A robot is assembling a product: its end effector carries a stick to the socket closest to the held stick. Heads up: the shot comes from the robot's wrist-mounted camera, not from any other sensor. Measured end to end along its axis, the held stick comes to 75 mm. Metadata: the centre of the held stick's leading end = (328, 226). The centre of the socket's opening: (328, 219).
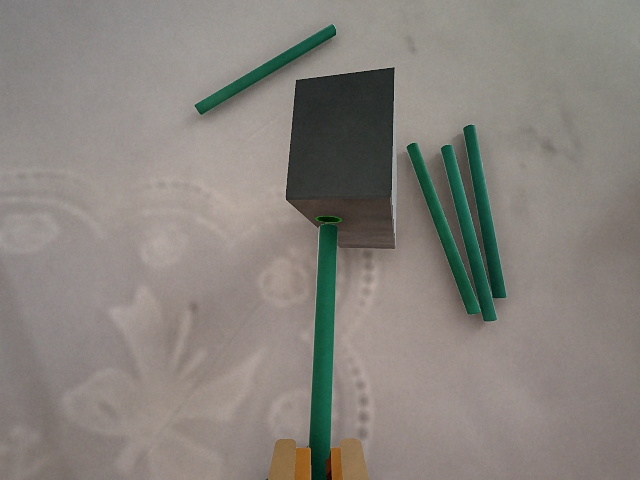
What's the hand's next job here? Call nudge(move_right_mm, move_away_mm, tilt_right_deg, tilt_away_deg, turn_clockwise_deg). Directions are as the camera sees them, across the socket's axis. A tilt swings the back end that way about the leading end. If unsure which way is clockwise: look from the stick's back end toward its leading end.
nudge(0.0, 0.4, -1, 3, 0)
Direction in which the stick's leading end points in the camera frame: [0.04, -0.97, 0.23]
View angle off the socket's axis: 76°
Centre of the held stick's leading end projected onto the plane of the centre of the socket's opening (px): (328, 219)
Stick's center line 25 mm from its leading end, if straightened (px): (322, 322)
